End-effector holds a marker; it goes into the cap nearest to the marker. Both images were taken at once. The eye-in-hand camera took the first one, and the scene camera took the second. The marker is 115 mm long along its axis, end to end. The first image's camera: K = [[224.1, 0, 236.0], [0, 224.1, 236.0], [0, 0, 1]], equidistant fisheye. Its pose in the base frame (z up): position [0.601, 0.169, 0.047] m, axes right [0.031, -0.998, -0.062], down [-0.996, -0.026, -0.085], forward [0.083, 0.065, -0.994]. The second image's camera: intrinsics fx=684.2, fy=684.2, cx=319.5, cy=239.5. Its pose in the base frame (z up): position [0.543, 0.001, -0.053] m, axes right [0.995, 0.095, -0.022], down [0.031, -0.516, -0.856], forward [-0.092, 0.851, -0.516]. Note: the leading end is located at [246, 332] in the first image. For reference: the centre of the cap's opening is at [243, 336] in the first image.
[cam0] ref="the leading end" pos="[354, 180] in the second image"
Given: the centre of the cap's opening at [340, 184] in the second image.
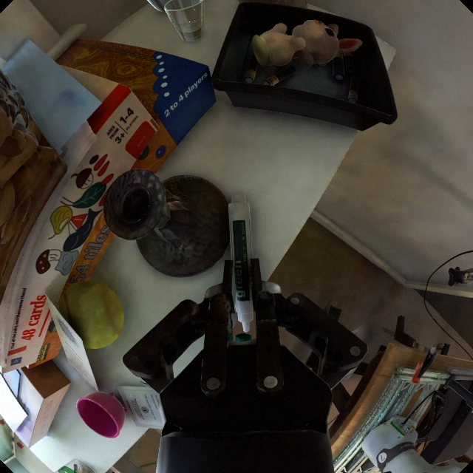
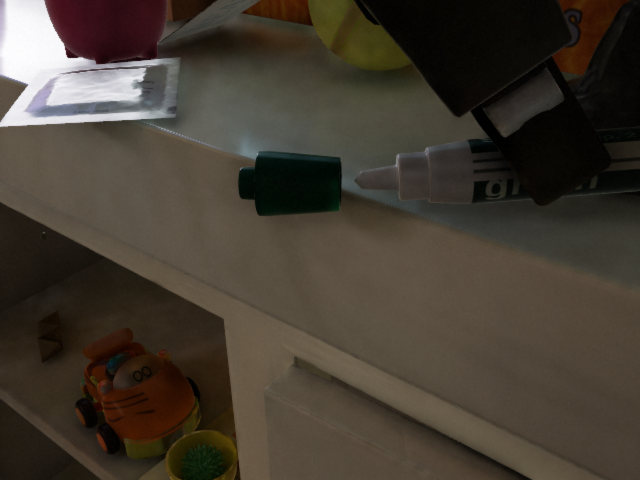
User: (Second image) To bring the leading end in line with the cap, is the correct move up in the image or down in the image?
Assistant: down
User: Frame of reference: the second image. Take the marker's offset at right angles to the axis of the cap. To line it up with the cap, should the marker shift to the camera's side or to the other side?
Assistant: the other side
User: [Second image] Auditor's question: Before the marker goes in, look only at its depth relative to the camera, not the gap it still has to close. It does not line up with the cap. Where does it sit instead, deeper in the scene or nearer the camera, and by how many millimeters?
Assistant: Nearer the camera, 3.5 mm
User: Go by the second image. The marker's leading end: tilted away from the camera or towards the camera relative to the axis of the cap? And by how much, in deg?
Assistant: towards, 1.8°
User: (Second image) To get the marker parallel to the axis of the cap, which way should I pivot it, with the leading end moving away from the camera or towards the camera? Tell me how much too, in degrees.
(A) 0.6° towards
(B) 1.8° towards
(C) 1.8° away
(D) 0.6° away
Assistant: C
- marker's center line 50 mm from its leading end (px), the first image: [243, 275]
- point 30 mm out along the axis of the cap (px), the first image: [243, 302]
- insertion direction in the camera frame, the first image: [-0.01, 1.00, -0.08]
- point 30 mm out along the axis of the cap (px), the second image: [448, 186]
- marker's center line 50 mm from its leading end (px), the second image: [538, 166]
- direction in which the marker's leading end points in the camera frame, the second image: [-1.00, 0.07, 0.05]
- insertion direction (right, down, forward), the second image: [-1.00, -0.02, 0.07]
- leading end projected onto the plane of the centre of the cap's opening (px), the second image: [339, 180]
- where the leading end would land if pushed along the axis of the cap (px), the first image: [246, 337]
